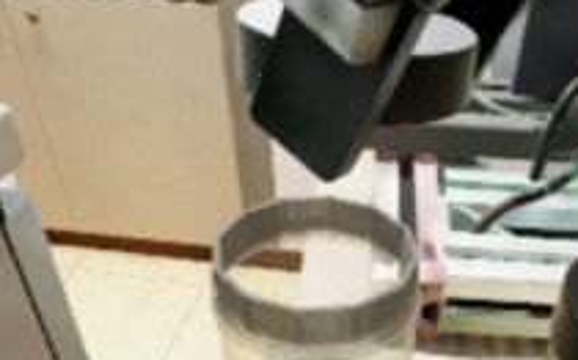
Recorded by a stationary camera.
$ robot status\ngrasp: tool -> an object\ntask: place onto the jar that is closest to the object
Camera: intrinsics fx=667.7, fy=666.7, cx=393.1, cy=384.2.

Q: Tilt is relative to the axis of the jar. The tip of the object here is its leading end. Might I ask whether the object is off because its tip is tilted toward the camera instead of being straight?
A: Yes
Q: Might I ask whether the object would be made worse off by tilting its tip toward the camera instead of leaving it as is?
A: Yes
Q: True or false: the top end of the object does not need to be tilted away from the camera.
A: True
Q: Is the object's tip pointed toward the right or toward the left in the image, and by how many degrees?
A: Toward the left, 2°
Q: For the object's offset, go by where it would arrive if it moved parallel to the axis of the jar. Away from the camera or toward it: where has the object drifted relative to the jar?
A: Away from it
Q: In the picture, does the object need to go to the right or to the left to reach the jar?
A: It needs to go to the left.
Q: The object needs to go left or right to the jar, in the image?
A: Left
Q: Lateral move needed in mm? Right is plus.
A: -8.3 mm
